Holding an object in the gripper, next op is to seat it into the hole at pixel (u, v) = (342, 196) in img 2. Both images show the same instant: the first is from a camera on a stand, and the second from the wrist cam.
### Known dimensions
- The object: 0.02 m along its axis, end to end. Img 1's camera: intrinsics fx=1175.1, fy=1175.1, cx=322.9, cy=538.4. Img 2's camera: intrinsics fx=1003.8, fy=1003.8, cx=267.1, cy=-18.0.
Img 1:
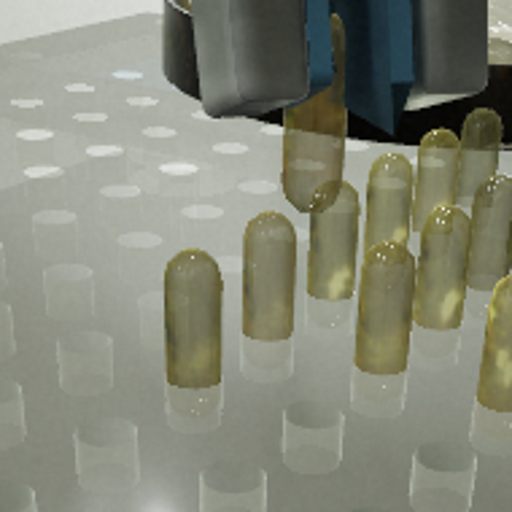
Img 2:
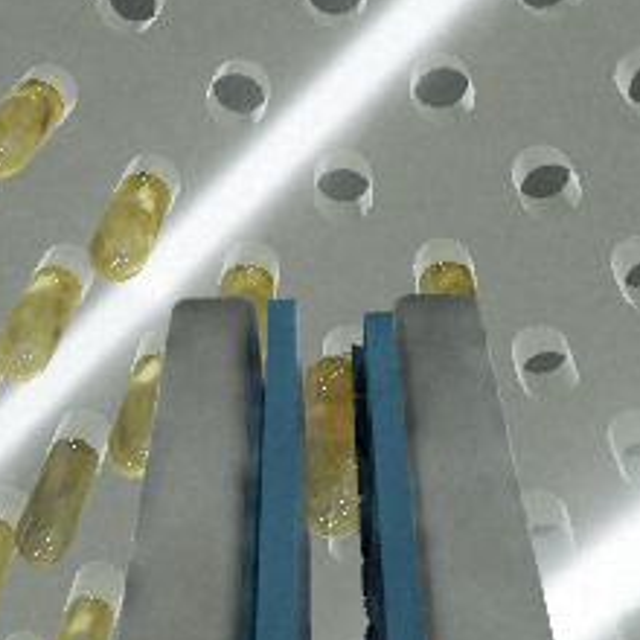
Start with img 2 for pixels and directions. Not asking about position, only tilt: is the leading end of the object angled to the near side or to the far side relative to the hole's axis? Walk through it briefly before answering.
Leading end at (334, 372)
10 mm back along its center line: (332, 439)
If it were straight, that would be at (332, 445)
The difference has a component of 6.4 px to the near side
At about 10.84 px/mm, that's 6.4 / 10.84 = 0.6 mm
Its tail end leans asin(0.6 / 10) = 3° that way, so its leading end points to the far side
Final answer: far side
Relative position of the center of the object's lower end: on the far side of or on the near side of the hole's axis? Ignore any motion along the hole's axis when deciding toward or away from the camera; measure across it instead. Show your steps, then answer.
Img 2: leading end at (334, 372), hole at (342, 196)
Img 1: leading end at (310, 212), hole at (313, 414)
Let g be the gap along the axis, d the offset away from img 2's camera, and s the offset to the right in img 2
s ≈ -0.4 mm
In img 2 it looks 15.6 mm out along the axis: 0.42 g + 0.91 d = 15.6
In img 1 it looks 20.6 mm out along the axis: 0.88 g + 0.45 d - 0.1 s = 20.6
Solving: g = 19.1 mm, d = 8.3 mm
Final answer: far side
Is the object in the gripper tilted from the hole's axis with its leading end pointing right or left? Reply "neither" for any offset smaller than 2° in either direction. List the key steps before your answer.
Leading end at (334, 372)
10 mm back along its center line: (332, 439)
If it were straight, that would be at (332, 445)
The difference has a component of 0.4 px right
At about 12.42 px/mm, that's 0.4 / 12.42 = 0.0 mm
Its tail end leans asin(0.0 / 10) = 0° that way
Final answer: neither
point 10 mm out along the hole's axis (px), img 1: (318, 326)
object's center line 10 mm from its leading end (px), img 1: (315, 113)
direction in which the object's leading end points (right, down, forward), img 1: [-0.06, 0.80, 0.60]
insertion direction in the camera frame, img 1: [-0.05, 0.83, 0.56]
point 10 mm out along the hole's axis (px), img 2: (341, 239)
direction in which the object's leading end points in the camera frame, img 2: [0.08, -0.16, 0.98]
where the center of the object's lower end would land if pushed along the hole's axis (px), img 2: (337, 269)
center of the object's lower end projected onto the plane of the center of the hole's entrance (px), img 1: (302, 378)
